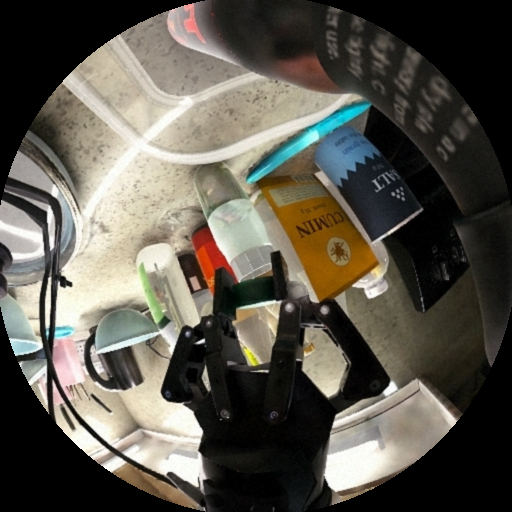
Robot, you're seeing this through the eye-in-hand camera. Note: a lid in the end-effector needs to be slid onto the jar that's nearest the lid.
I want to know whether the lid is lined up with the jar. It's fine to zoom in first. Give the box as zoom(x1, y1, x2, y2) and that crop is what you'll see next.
zoom(200, 230, 310, 340)
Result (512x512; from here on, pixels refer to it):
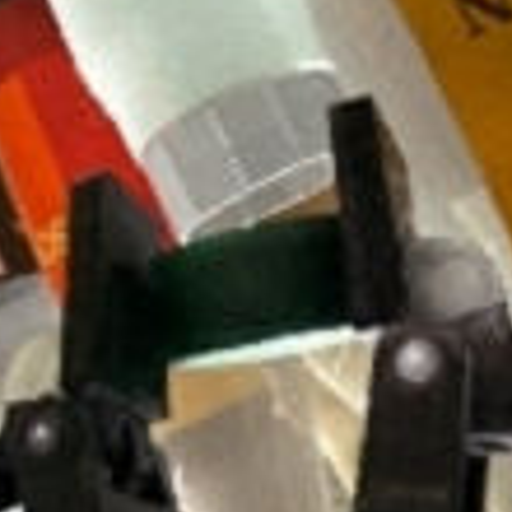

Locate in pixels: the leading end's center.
(266, 246)

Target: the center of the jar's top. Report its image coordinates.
(276, 196)

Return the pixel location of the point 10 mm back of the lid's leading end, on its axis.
(278, 303)

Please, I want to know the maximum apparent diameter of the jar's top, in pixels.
216

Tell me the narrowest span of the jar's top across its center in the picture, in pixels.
33

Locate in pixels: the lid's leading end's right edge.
(386, 219)

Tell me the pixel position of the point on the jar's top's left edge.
(178, 244)

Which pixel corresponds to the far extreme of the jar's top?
(281, 210)

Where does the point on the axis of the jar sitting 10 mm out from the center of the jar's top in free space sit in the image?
(303, 249)

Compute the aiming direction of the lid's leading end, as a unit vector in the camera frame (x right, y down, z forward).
[-0.20, -0.92, 0.34]

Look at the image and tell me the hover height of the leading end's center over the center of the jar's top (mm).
6.2

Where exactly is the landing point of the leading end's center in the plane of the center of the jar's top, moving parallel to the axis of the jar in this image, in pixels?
(250, 214)

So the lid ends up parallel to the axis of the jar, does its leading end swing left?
Yes

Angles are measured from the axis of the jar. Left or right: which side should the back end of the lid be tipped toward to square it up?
Right

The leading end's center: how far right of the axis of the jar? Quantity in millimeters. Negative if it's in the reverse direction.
-5.3

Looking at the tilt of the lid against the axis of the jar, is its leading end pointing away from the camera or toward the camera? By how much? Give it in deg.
6° away

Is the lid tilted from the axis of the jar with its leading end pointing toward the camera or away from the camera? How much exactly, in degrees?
6° away

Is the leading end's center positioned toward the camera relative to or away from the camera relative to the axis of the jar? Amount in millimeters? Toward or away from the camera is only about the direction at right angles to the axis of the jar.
Can't tell exactly from this view: somewhere between 2.0 mm away and 23.0 mm away. A closer look or another angle would help.

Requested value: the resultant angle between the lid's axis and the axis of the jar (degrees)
16
